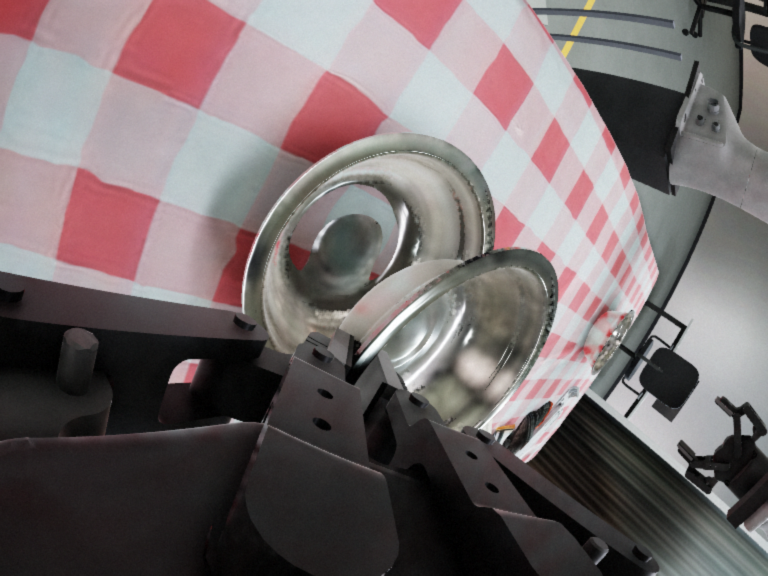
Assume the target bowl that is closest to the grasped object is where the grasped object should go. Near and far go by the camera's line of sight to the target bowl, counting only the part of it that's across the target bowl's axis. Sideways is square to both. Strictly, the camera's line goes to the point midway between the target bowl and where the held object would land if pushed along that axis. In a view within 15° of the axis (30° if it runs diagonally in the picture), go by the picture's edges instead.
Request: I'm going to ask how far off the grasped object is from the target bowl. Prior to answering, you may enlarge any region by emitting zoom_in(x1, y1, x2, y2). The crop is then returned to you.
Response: zoom_in(50, 100, 500, 550)
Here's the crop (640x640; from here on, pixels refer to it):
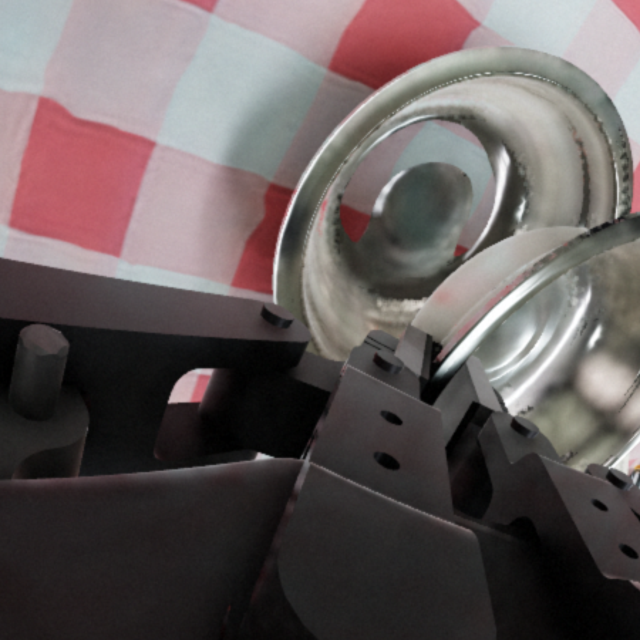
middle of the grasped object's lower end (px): (498, 331)
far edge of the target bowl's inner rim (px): (554, 336)
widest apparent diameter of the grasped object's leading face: 206 px
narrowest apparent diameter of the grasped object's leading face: 123 px
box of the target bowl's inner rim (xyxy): [296, 73, 618, 406]
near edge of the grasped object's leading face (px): (443, 283)
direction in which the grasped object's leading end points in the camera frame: [-0.53, -0.50, 0.69]
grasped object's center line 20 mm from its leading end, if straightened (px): (532, 365)
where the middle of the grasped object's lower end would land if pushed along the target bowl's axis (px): (491, 324)
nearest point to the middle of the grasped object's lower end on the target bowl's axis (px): (490, 268)
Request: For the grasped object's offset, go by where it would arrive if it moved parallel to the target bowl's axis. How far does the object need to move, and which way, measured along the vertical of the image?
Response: 13 mm toward the top
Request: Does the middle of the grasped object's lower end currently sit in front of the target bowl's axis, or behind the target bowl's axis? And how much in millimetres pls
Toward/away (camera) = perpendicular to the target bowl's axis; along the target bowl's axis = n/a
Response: 25 mm behind
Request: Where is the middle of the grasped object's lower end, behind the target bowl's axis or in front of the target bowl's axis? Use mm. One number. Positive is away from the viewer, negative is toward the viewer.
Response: +25
